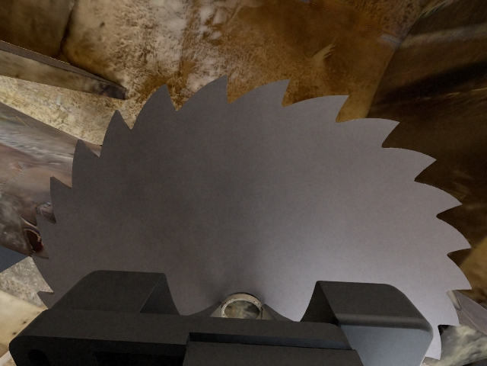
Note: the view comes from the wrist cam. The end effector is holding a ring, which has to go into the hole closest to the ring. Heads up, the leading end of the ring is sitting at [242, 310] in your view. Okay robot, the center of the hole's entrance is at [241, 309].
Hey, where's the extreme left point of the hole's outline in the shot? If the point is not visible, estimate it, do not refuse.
[220, 307]

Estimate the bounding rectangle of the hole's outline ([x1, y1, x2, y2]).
[220, 291, 262, 325]

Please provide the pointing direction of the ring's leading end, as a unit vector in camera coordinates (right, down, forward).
[0.04, -0.33, 0.94]

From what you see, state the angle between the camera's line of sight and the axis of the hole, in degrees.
47.6

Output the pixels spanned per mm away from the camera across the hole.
1.1

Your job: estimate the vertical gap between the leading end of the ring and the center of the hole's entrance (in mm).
2.3

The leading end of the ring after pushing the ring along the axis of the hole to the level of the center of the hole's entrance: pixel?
[242, 307]

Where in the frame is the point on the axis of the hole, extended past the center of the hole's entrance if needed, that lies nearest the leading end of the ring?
[241, 311]

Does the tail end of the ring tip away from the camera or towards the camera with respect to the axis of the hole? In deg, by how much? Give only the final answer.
3.7° away

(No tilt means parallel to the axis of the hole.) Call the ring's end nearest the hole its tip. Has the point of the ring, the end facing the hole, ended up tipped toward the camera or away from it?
Toward the camera

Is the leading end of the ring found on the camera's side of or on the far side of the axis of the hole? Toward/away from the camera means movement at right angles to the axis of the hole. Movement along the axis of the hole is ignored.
Camera's side

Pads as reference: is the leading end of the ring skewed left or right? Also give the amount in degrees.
Unclear from this view: probably between 20.0° left and 29.0° right. A closer look or another angle would help.
